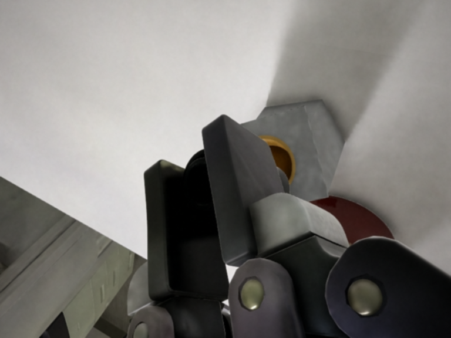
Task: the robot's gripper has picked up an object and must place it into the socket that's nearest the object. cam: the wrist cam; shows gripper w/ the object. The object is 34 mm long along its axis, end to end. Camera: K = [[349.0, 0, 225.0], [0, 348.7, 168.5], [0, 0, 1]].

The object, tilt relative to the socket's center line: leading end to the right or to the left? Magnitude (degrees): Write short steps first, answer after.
Leading end at (268, 189)
30 mm back along its center line: (210, 184)
If it were straight, that would be at (251, 188)
The difference has a component of 43.5 px to the left
At about 3.68 px/mm, that's 43.5 / 3.68 = 11.8 mm
Its back end leans asin(11.8 / 30) = 23° that way, so its leading end points to the right
Answer: right, 23°

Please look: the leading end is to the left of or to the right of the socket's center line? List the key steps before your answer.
Leading end at (268, 189), socket at (264, 166)
Gap along the axis ≈ 21.2 mm
Pushed straight in, it lands at (276, 190)
Its miss has a component of 11.7 px to the right
Scale that way ≈ 2.5 px/mm
Offset = 11.7 / 2.5 = 4.7 mm
Answer: right

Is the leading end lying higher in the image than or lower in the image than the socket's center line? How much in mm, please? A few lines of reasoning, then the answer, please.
Leading end at (268, 189), socket at (264, 166)
Gap along the axis ≈ 21.2 mm
Pushed straight in, it lands at (276, 190)
Its miss has a component of 23.8 px toward the bottom of the picture
Scale that way ≈ 2.5 px/mm
Offset = 23.8 / 2.5 = 9.5 mm
Answer: lower, 9.5 mm

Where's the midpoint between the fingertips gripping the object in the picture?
(206, 156)

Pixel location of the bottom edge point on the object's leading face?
(268, 214)

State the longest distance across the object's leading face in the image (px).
50 px

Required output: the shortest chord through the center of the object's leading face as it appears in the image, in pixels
42 px

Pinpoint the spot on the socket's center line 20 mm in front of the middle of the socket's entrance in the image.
(255, 162)

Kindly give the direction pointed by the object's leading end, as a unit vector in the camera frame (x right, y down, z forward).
[0.62, 0.09, 0.78]

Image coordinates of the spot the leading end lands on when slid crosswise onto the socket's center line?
(255, 161)
